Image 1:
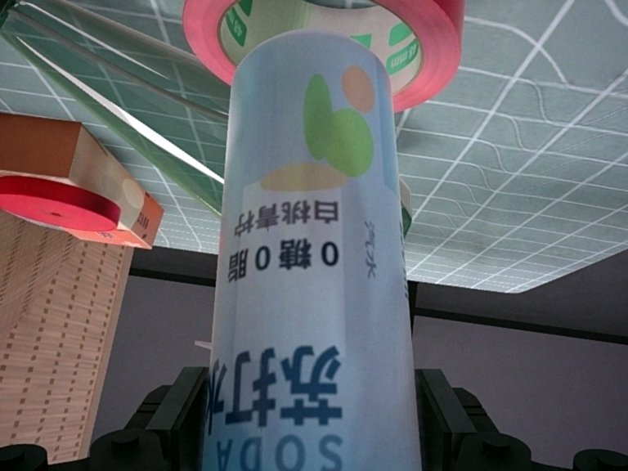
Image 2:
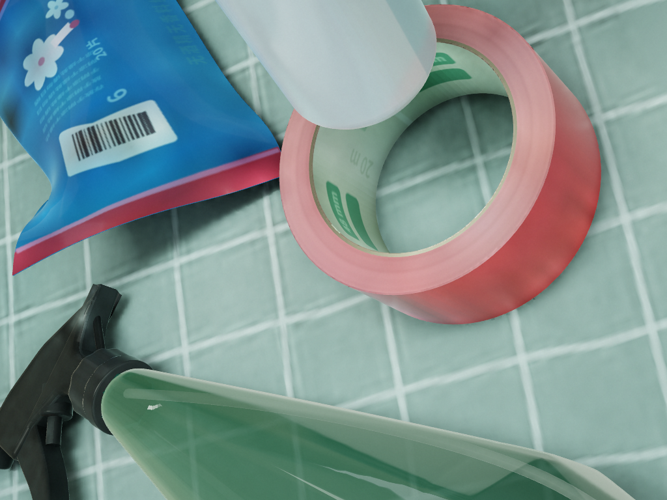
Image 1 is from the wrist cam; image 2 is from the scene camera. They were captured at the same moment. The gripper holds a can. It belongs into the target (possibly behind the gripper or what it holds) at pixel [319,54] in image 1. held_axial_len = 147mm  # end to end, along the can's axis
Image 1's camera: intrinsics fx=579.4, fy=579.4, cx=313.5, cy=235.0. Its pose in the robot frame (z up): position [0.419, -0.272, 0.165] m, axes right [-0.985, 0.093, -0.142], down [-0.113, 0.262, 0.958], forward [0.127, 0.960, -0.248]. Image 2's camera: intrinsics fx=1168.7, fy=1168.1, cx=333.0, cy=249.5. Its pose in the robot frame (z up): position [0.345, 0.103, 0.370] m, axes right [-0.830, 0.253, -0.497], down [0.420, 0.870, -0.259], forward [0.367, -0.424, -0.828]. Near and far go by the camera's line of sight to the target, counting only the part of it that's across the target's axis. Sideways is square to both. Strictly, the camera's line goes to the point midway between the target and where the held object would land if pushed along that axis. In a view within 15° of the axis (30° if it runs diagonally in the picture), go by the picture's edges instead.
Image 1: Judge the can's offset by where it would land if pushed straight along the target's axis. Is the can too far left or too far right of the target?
left

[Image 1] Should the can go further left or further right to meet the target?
right

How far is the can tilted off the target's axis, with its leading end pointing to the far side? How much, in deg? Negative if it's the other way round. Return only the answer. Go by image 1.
+12

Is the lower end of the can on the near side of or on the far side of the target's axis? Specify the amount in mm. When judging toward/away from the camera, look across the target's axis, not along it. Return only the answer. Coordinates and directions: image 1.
19 mm to the near side

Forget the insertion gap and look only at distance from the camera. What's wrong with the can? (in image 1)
Too close to the camera.

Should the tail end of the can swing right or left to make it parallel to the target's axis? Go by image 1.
Left

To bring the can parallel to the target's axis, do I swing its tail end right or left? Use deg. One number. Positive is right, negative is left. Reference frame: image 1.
-7
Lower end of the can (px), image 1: [311, 76]
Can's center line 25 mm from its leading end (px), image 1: [311, 138]
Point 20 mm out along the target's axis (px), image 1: [312, 103]
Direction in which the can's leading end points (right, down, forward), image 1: [0.00, -0.90, 0.44]
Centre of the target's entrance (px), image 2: [408, 145]
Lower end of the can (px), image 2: [368, 74]
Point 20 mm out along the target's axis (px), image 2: [379, 124]
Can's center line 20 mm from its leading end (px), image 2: [344, 35]
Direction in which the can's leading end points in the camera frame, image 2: [0.40, 0.48, 0.78]
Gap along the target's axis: 20 mm
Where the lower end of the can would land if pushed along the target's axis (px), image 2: [396, 97]
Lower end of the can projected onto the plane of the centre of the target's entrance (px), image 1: [319, 23]
